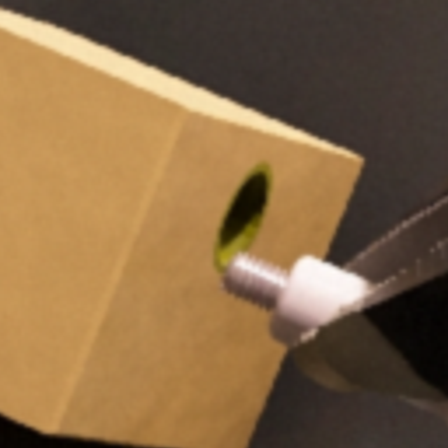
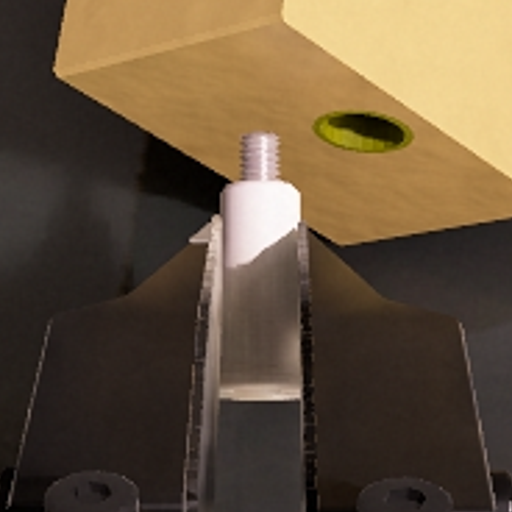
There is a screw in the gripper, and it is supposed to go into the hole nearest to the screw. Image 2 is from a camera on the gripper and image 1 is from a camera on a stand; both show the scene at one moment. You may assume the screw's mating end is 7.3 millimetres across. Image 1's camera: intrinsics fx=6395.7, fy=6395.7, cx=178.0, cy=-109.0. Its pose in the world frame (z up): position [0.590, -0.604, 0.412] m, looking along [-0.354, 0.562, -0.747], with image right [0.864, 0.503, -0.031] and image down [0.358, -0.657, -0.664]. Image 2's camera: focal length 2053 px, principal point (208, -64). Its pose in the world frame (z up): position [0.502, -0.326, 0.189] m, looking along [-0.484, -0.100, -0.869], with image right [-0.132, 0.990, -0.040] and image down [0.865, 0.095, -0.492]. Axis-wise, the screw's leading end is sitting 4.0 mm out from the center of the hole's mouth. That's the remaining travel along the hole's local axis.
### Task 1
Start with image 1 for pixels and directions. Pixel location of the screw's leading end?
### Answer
(226, 269)
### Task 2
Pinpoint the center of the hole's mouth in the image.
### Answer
(243, 218)
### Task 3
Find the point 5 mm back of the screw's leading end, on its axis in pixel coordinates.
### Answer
(284, 294)
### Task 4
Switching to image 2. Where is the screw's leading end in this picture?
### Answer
(259, 133)
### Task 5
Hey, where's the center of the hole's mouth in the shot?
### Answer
(362, 132)
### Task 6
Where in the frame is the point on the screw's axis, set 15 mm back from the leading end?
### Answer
(259, 297)
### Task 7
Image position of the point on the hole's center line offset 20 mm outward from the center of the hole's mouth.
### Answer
(341, 334)
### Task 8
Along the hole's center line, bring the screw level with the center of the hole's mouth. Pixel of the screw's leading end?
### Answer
(264, 94)
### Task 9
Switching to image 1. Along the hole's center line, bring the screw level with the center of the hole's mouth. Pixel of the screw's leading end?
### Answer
(183, 249)
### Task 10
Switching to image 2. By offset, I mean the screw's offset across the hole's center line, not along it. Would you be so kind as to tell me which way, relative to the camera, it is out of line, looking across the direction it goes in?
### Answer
Toward the camera
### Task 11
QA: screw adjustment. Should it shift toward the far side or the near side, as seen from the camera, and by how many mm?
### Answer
Far side, 6 mm
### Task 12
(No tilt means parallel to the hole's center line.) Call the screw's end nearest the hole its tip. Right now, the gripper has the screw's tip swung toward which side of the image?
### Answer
Left
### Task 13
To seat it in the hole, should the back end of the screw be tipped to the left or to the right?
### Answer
left
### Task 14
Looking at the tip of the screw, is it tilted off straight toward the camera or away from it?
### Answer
Toward
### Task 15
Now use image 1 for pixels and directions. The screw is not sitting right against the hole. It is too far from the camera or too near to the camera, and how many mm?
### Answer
Too near to the camera, by 10 mm.
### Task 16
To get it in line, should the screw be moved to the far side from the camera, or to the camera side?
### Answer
To the far side from the camera, 10 mm.
